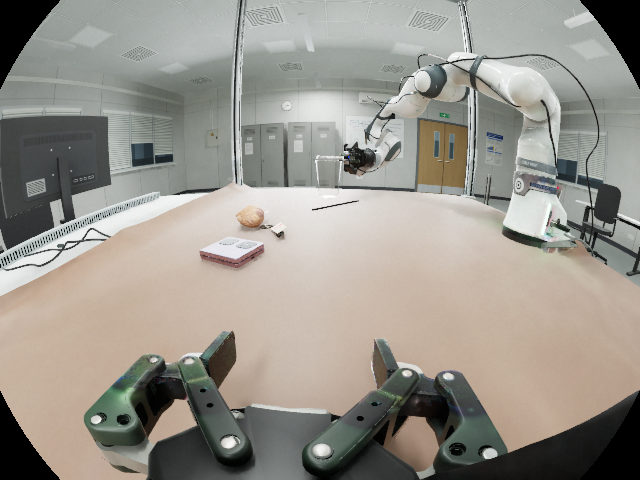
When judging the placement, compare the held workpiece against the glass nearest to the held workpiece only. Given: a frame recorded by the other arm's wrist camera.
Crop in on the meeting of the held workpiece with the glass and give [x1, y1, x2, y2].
[280, 120, 380, 220]
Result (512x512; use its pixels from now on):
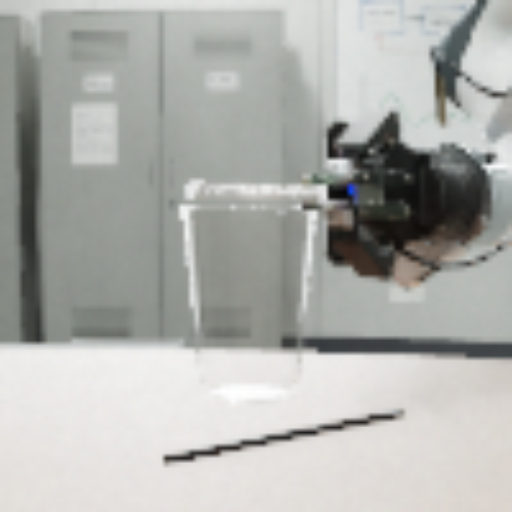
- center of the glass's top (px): [249, 206]
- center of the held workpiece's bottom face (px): [257, 199]
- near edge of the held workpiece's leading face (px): [257, 201]
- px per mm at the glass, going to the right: 1.4
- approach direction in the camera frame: [0.00, 0.94, 0.34]
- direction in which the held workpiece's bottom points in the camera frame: [-0.02, 0.94, 0.35]
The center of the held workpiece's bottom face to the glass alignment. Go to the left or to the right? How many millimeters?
Unclear from this view: probably between 12 mm left and 3 mm right. I'd look again from closer, or from another side.
